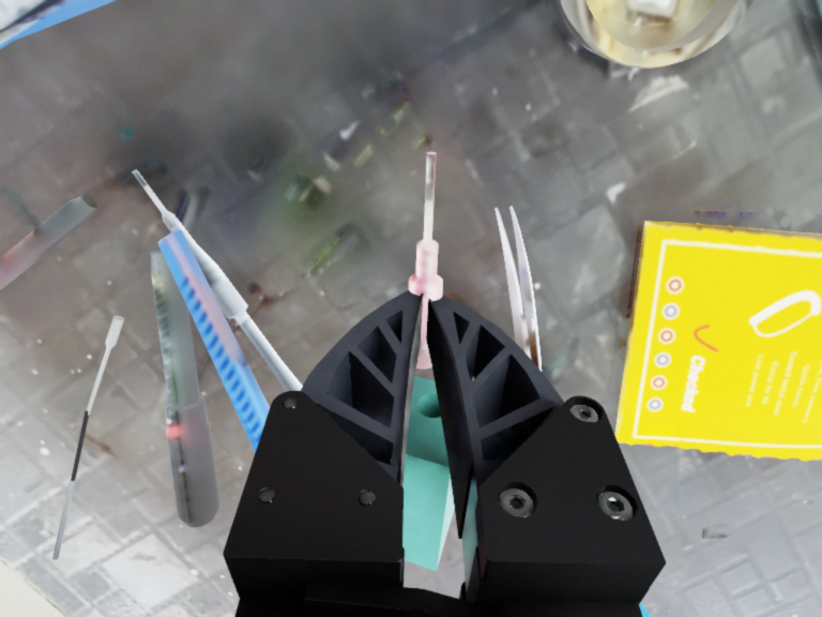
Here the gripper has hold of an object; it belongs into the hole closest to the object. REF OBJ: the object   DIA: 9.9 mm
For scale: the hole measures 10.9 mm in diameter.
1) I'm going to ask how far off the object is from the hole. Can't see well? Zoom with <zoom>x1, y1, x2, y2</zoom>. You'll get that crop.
<zoom>320, 260, 510, 450</zoom>
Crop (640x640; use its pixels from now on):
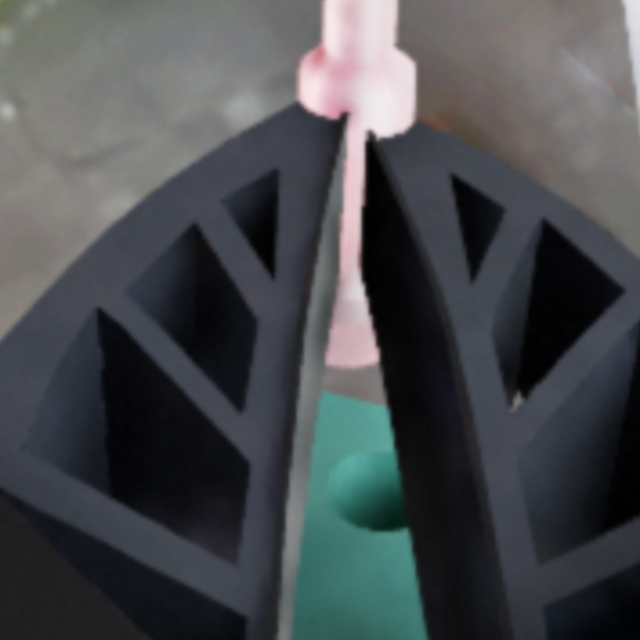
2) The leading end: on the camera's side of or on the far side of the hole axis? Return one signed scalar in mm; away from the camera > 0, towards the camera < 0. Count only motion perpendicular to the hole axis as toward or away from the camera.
3
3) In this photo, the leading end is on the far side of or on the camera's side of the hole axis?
far side
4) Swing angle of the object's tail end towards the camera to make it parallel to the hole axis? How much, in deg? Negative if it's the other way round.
0.7
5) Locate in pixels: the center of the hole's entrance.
(380,490)
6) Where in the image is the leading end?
(346,332)
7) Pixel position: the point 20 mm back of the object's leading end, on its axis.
(354,155)
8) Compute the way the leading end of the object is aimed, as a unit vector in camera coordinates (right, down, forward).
[-0.02, 0.83, 0.55]
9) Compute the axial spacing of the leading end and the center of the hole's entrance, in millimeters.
17
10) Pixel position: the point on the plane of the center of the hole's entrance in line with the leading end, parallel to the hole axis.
(336,464)
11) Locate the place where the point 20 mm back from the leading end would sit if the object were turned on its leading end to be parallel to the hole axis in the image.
(359,157)
